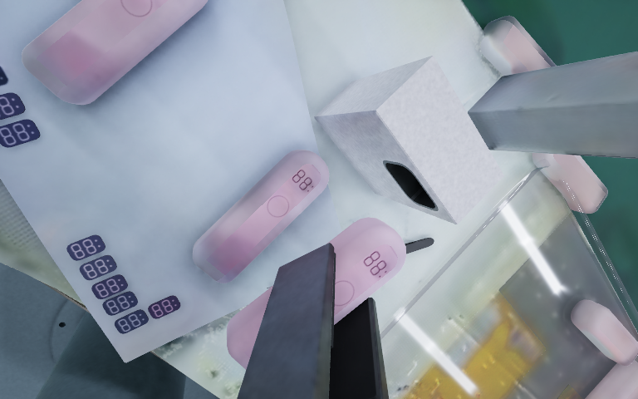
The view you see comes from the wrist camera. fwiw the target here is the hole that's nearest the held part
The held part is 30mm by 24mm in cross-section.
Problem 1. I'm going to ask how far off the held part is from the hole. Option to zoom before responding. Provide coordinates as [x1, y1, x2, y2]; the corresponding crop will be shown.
[200, 69, 530, 399]
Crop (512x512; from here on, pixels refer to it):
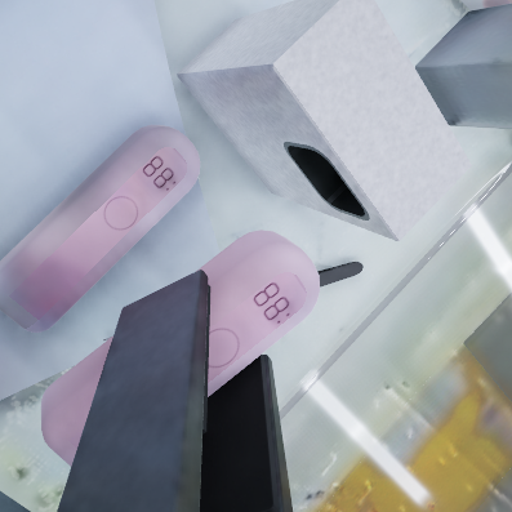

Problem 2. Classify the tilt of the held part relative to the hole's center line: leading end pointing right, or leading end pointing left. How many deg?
right, 6.8°

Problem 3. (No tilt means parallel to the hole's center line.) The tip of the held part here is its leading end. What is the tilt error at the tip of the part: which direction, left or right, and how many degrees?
Right, 6.8°

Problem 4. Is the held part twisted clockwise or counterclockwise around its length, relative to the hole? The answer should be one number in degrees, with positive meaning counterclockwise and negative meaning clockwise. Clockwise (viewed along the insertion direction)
-0.9

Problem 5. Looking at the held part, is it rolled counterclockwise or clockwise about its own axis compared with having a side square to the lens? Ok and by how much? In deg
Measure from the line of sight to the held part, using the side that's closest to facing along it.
clockwise, 33.9°

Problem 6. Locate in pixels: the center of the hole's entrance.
[325, 180]

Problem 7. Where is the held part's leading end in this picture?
[301, 253]

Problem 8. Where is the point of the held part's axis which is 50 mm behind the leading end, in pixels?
[180, 349]

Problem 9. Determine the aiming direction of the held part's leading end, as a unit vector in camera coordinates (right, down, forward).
[0.79, -0.61, 0.07]

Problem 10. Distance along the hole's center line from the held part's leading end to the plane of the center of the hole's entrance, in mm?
23.7 mm

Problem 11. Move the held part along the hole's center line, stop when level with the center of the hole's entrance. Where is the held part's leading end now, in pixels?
[351, 203]

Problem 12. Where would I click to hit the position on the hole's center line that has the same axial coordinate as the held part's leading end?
[276, 229]

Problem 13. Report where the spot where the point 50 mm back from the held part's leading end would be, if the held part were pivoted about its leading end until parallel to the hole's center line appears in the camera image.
[192, 364]
